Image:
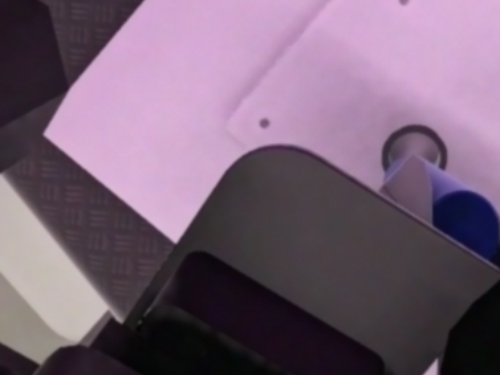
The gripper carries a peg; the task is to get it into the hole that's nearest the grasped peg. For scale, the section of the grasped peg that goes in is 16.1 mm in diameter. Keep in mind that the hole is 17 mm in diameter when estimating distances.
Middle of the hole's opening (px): [414, 158]
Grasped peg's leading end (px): [410, 184]
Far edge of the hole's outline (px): [414, 183]
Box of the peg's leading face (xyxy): [382, 155, 437, 213]
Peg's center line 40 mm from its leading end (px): [448, 220]
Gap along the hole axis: 0.0234 m
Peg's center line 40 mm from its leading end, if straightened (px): [408, 263]
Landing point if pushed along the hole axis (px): [411, 154]

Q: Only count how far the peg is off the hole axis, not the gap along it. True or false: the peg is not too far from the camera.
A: True

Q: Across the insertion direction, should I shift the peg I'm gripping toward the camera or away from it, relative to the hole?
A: I should shift it away from the camera.

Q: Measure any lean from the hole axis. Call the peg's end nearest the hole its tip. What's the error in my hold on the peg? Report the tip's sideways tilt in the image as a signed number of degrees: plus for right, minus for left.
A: -12°

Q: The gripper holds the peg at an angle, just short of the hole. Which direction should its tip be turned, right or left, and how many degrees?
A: Right, 12 degrees

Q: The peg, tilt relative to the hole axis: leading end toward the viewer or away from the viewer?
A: Away

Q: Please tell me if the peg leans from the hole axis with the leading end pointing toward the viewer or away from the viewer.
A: Away

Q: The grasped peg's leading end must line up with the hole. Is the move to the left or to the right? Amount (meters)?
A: Right, 0.0011 m

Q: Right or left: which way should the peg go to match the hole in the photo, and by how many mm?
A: Right, 1.1 mm
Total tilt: 17°
